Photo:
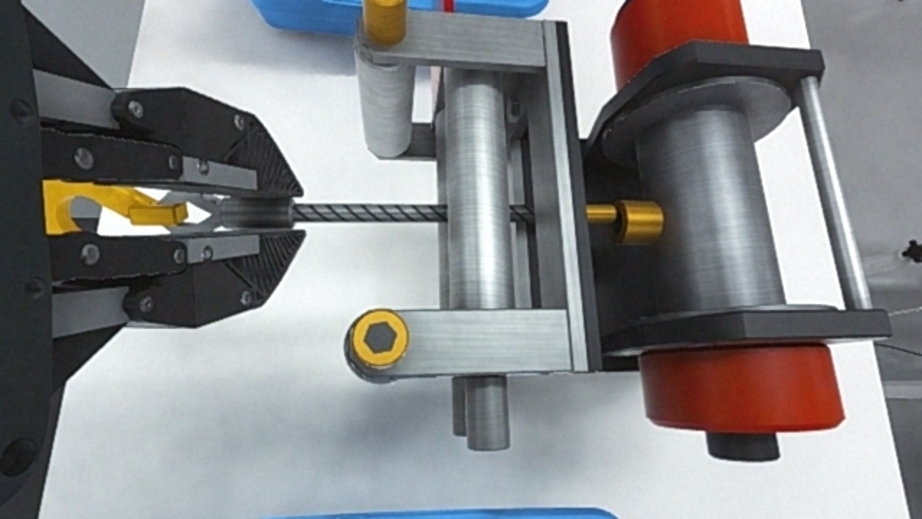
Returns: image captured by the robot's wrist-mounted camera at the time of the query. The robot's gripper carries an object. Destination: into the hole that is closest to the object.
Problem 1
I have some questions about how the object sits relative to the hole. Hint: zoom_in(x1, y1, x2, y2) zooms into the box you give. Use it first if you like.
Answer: zoom_in(520, 140, 670, 290)
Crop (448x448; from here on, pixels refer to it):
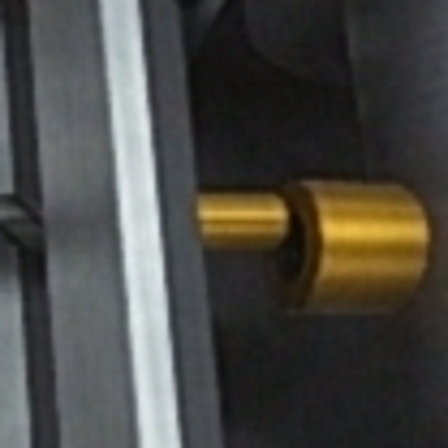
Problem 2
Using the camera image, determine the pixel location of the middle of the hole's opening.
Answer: (290, 247)
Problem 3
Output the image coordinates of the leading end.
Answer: (277, 221)
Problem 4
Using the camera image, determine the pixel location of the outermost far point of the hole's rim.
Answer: (277, 246)
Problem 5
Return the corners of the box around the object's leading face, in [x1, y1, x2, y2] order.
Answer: [265, 195, 290, 247]
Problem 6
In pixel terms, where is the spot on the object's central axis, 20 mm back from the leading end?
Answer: (153, 221)
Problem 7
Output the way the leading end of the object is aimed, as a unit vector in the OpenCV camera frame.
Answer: [0.99, -0.01, 0.15]
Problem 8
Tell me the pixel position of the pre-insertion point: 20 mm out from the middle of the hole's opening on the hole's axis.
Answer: (165, 245)
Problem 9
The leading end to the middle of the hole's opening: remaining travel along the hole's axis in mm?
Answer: 2.3 mm
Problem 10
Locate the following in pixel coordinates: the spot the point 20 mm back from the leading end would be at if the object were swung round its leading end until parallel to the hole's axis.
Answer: (152, 218)
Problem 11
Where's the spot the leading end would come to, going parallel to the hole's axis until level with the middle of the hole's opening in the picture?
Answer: (291, 221)
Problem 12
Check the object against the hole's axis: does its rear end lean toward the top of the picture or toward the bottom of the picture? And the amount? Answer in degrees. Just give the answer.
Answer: down, 1.0°
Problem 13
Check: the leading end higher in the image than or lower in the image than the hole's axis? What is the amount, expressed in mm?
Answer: higher, 3.9 mm
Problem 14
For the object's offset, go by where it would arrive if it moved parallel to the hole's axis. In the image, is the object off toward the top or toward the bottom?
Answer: Top
